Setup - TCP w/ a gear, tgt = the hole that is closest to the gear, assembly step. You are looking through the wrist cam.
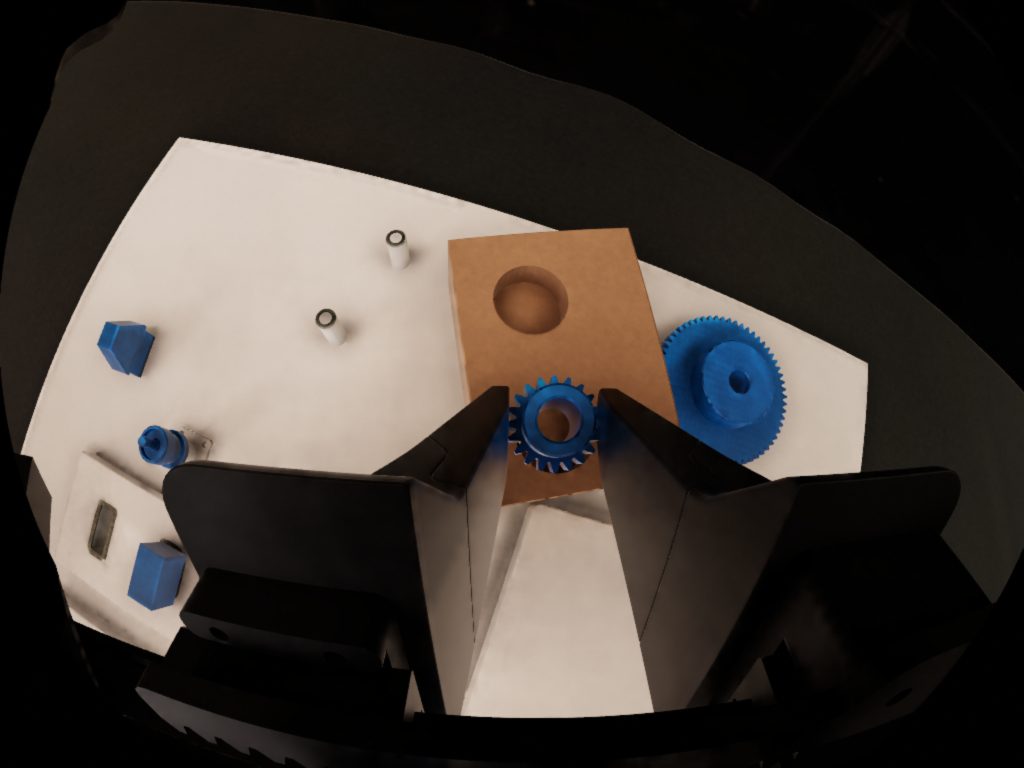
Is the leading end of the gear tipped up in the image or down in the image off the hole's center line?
up
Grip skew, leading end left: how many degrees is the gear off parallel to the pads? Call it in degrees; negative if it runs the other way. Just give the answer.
0.2
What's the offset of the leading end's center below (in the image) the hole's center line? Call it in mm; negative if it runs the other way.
2.6
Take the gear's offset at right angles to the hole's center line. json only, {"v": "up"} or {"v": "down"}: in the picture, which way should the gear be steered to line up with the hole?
{"v": "up"}
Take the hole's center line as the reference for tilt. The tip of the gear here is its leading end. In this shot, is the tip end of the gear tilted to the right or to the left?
It's tilted to the right.
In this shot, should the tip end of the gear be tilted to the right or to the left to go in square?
It should be tilted to the left.
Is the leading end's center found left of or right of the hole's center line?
left
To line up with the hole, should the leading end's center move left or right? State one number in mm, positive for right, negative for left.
6.1
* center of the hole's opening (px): (556, 432)
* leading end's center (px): (551, 427)
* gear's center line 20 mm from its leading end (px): (559, 419)
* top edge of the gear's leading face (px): (550, 382)
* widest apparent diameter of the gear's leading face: 89 px
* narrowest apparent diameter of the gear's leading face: 88 px
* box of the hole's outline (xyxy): [514, 392, 596, 473]
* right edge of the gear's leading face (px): (595, 427)
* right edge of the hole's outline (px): (596, 432)
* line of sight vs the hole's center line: 14.7°
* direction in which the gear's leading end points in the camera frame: [0.00, 0.16, 0.99]
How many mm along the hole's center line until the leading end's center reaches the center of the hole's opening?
Hard to tell from nearly end-on: about 11 to 27 mm. A look from the side would help.
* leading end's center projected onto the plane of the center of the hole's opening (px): (535, 440)
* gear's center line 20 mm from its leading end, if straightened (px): (569, 410)
